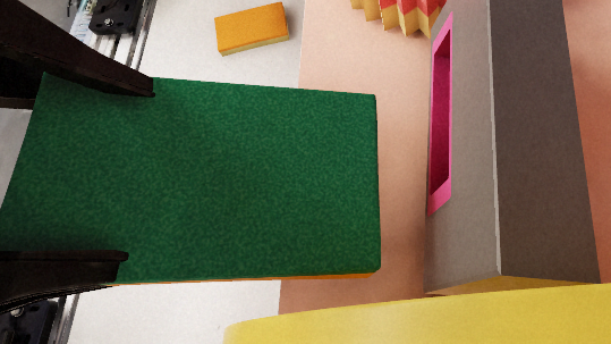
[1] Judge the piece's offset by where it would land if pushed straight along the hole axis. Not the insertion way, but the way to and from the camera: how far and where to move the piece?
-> 3.7 mm farther from the camera
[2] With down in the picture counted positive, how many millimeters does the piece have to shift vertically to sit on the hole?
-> -33.7 mm
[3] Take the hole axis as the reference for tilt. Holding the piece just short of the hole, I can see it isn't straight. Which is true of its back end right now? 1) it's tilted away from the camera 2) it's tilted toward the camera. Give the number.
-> 2
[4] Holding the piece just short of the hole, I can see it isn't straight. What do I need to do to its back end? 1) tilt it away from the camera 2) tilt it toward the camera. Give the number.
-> 1
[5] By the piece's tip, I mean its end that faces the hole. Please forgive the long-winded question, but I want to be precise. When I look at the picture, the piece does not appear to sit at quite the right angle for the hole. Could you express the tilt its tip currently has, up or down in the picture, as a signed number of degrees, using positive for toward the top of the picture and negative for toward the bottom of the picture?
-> +5.6°
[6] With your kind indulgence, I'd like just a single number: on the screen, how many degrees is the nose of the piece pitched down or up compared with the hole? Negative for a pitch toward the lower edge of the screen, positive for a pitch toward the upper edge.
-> +5.6°
